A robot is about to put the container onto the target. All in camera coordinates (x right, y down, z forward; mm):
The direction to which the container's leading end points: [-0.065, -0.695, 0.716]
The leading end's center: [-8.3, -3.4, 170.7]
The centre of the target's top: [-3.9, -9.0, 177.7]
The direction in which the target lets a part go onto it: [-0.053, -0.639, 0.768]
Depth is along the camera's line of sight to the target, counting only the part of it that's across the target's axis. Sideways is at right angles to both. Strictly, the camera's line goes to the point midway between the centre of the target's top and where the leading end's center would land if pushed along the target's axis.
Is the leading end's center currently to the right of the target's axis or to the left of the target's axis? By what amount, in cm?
0.48 cm left
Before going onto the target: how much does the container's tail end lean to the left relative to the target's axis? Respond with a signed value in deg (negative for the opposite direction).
-1
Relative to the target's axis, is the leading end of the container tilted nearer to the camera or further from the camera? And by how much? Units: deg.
4° nearer
